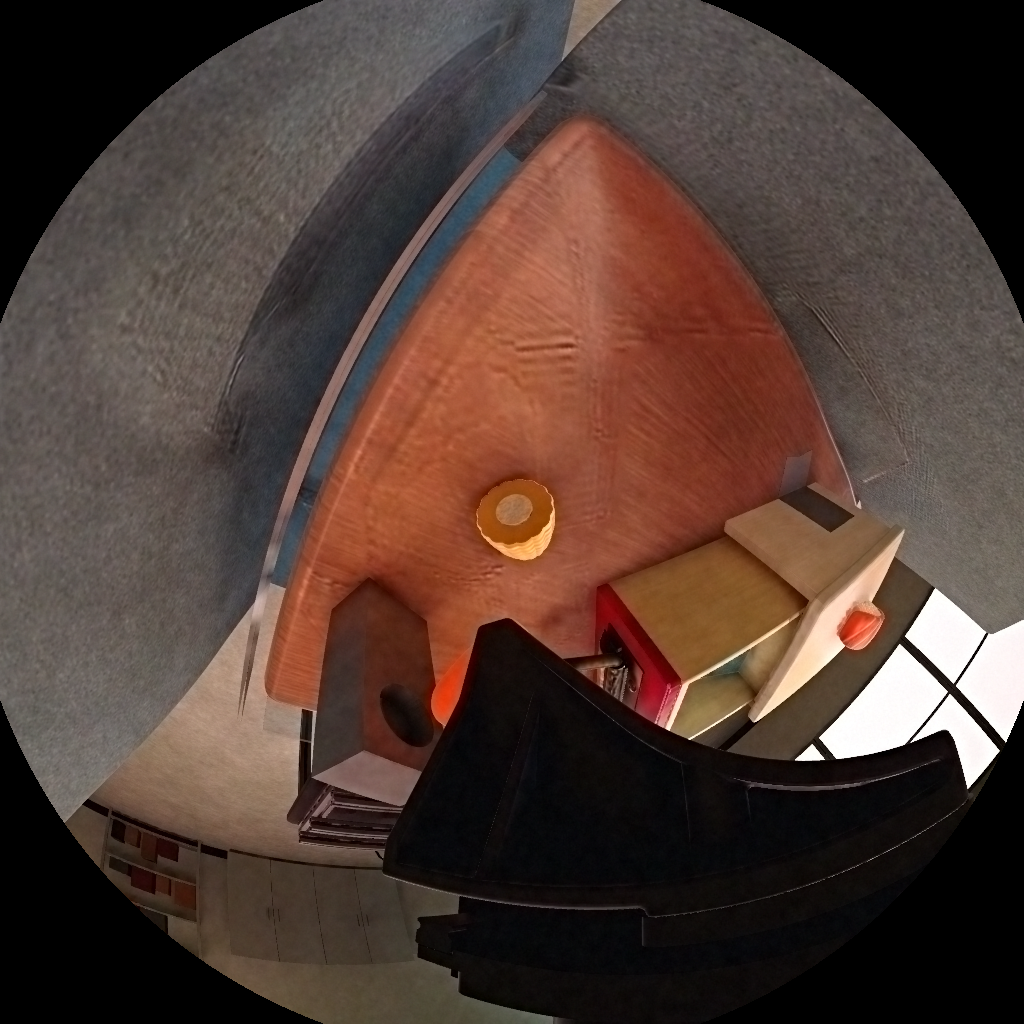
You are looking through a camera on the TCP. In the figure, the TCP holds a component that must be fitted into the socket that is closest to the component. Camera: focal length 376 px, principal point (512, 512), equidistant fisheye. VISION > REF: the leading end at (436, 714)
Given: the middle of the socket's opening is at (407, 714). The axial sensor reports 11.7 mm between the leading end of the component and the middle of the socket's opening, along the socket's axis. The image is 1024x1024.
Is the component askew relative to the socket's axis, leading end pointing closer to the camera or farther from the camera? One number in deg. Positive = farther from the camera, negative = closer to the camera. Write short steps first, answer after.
Leading end at (436, 714)
10 mm back along its center line: (457, 703)
If it were straight, that would be at (456, 702)
The difference has a component of 0.0 px farther from the camera
At about 1.28 px/mm, that's 0.0 / 1.28 = 0.0 mm
Its tail end leans asin(0.0 / 10) = 0° that way
=> 0

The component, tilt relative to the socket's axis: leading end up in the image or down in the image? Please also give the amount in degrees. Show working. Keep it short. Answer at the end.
Leading end at (436, 714)
10 mm back along its center line: (457, 703)
If it were straight, that would be at (456, 702)
The difference has a component of 1.7 px down in the image
At about 2.71 px/mm, that's 1.7 / 2.71 = 0.6 mm
Its tail end leans asin(0.6 / 10) = 3° that way, so its leading end points up in the image
=> 3° up

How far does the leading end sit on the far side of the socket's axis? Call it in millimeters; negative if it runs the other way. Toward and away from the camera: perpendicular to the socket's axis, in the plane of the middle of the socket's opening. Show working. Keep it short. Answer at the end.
Leading end at (436, 714), socket at (407, 714)
Gap along the axis ≈ 11.7 mm
Pushed straight in, it lands at (415, 727)
Its miss has a component of 0.5 px closer to the camera
Scale that way ≈ 1.44 px/mm
Offset = 0.5 / 1.44 = 0.3 mm
=> -0.3
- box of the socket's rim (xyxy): [379, 683, 433, 747]
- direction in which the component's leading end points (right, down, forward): [-0.81, 0.58, 0.09]
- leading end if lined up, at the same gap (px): (428, 701)
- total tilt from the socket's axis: 3°
